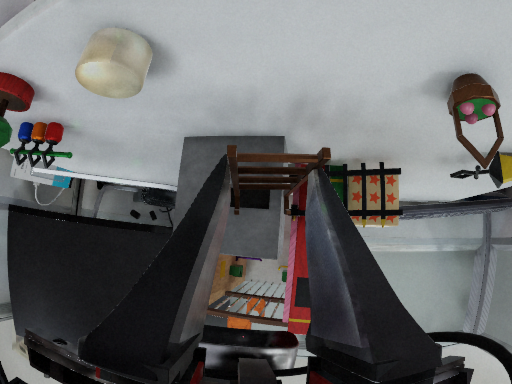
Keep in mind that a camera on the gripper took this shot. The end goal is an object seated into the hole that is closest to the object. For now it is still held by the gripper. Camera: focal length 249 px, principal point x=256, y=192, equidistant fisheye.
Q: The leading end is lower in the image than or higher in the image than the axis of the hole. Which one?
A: lower
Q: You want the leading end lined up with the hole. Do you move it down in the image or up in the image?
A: up
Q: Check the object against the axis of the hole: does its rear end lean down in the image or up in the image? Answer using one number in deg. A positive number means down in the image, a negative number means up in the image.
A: -1
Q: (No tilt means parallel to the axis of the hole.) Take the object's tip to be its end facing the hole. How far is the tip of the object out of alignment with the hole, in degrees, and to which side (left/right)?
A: 13 degrees, left
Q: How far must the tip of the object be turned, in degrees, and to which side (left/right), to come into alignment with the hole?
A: 13 degrees, right
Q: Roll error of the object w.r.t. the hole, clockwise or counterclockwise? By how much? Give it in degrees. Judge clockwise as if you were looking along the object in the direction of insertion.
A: 5 deg counterclockwise
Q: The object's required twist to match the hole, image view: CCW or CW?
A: CW
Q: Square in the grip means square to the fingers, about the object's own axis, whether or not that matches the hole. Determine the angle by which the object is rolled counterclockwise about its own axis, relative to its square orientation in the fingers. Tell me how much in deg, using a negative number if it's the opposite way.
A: 5
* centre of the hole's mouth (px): x=243, y=194
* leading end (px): x=261, y=202
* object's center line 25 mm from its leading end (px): x=265, y=196
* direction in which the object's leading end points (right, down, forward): [-0.05, 0.17, 0.98]
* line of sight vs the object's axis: 9 deg
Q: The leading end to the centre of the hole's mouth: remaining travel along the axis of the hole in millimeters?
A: Unclear at this size: about 4 to 23 mm. A closer look would help.
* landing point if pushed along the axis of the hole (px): x=264, y=204
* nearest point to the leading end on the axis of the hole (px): x=239, y=191
